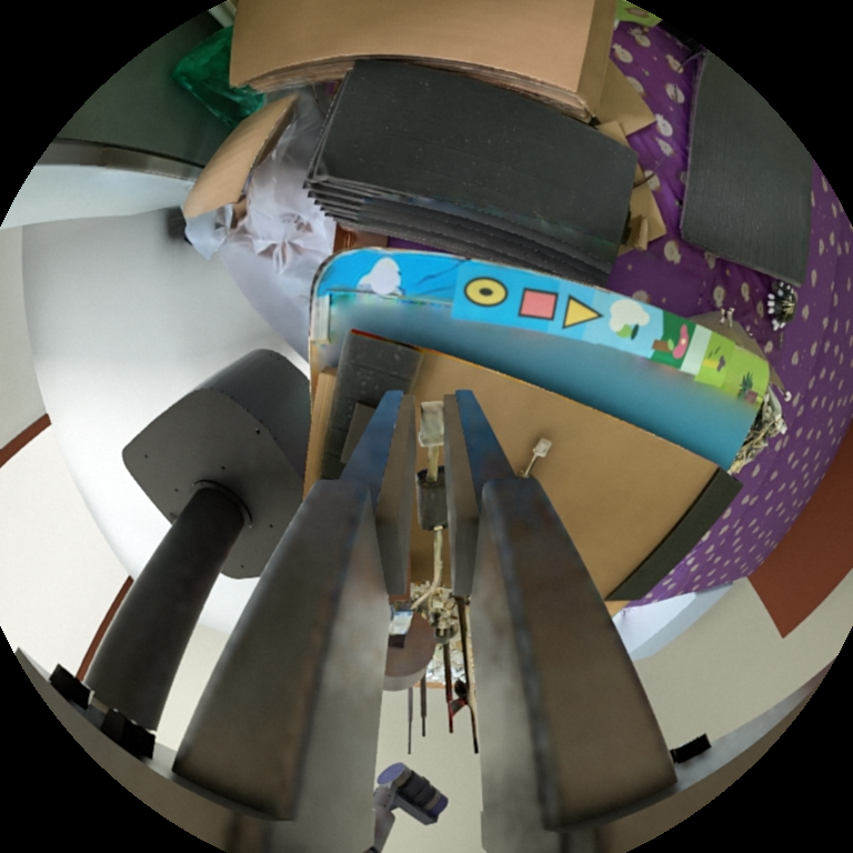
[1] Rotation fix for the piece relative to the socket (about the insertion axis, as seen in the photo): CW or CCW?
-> CW
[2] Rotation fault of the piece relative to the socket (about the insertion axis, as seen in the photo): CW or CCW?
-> CCW
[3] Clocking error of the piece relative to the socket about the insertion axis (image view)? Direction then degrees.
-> CCW 16 deg
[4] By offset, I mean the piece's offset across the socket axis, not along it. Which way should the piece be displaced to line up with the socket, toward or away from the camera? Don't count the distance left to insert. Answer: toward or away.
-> away
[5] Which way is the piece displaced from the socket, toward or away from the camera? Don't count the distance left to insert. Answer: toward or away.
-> toward
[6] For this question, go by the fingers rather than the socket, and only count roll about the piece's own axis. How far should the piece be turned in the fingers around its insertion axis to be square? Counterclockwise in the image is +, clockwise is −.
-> -14°
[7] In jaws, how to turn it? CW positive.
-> +14°
